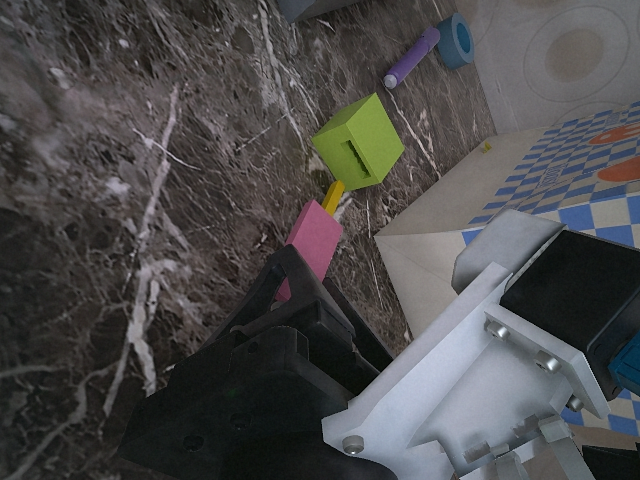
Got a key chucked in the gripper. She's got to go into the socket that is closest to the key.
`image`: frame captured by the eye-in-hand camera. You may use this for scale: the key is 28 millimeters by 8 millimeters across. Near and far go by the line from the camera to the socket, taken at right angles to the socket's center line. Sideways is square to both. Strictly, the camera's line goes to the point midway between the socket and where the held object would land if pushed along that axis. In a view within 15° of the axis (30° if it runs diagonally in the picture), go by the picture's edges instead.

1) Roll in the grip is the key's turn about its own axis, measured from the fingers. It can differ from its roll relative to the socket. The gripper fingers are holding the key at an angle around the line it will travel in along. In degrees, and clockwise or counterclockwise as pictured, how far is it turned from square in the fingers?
6 degrees, counterclockwise
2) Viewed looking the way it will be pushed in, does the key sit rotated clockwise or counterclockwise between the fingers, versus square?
counterclockwise
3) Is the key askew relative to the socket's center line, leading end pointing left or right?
Left
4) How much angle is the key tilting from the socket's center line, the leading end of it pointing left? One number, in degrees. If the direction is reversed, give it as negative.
11
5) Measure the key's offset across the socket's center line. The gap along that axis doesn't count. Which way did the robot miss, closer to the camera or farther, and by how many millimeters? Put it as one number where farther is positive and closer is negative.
+13.5 mm
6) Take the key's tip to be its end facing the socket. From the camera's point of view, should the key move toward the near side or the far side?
Toward the near side.
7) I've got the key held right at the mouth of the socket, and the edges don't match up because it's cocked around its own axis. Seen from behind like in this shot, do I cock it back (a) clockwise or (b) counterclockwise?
a
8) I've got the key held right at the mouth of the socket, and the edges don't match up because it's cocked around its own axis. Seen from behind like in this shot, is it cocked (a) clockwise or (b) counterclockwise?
b
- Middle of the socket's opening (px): x=355, y=160
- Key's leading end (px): x=339, y=182
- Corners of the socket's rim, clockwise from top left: x=339, y=143, x=349, y=139, x=371, y=176, x=361, y=179
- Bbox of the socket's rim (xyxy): [339, 139, 371, 179]
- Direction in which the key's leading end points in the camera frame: [0.32, -0.75, 0.57]
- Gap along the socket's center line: 12.2 mm
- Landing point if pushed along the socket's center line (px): x=347, y=172
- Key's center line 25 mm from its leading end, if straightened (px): x=320, y=205
